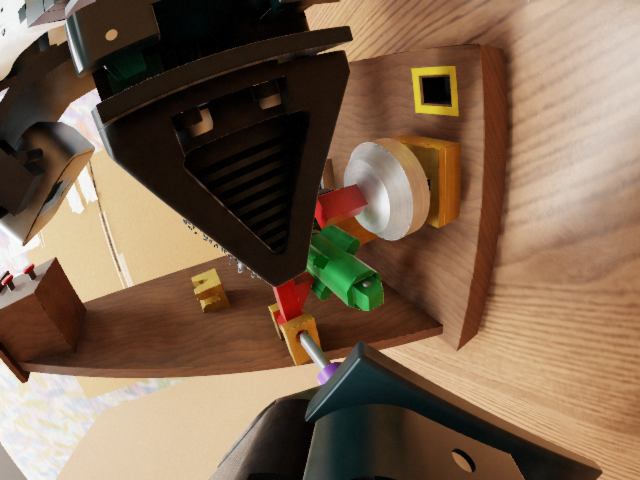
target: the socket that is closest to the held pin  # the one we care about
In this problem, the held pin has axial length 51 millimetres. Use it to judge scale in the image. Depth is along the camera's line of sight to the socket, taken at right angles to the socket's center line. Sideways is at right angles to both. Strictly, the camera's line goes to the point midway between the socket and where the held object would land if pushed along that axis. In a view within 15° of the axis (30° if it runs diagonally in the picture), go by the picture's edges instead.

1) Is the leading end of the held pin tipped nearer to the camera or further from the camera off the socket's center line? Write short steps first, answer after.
If it were straight, the held pin would be seen about 47° from end-on
It's seen about 54° from end-on
Its rear end leans 54 - 47 = 7° further from the camera, so its leading end points nearer to the camera
Answer: Nearer
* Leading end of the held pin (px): (302, 334)
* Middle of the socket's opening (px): (302, 335)
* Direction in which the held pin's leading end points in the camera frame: [-0.51, -0.45, 0.73]
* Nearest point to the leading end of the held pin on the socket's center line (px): (304, 337)
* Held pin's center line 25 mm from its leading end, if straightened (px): (328, 368)
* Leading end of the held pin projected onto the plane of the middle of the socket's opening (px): (300, 332)
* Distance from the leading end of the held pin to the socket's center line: 2.6 mm
